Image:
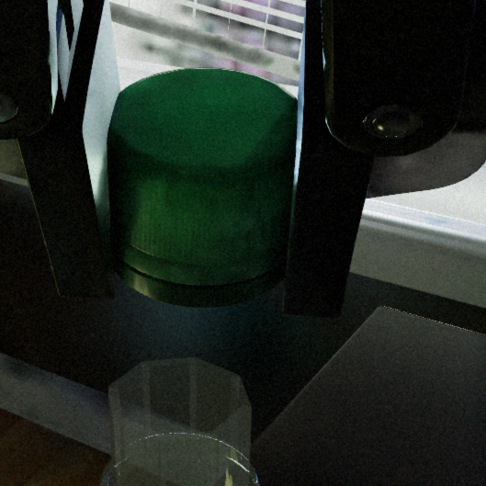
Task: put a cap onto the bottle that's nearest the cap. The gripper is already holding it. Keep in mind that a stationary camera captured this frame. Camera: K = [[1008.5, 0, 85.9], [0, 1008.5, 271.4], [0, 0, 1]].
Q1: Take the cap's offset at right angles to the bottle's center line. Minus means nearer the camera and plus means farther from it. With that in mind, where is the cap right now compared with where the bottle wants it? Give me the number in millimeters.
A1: +3.0 mm
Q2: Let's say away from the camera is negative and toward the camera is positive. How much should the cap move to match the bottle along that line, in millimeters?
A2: +3.0 mm
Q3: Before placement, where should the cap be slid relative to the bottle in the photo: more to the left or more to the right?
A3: It should be slid more to the left.
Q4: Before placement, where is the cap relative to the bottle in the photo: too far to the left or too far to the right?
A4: It's too far to the right.
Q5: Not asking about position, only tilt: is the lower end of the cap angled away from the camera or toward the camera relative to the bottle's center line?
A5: away
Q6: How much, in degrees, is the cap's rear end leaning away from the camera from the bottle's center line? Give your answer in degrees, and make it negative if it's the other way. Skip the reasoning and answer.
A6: -11
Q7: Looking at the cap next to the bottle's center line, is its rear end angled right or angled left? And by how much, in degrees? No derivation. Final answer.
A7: right, 1 degree
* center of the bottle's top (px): [178, 396]
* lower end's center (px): [200, 246]
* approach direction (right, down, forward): [0.05, 0.87, 0.48]
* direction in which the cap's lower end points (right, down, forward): [0.05, 0.76, 0.64]
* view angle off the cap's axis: 51 degrees
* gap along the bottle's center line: 0.0229 m
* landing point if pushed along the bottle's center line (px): [200, 385]
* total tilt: 11 degrees
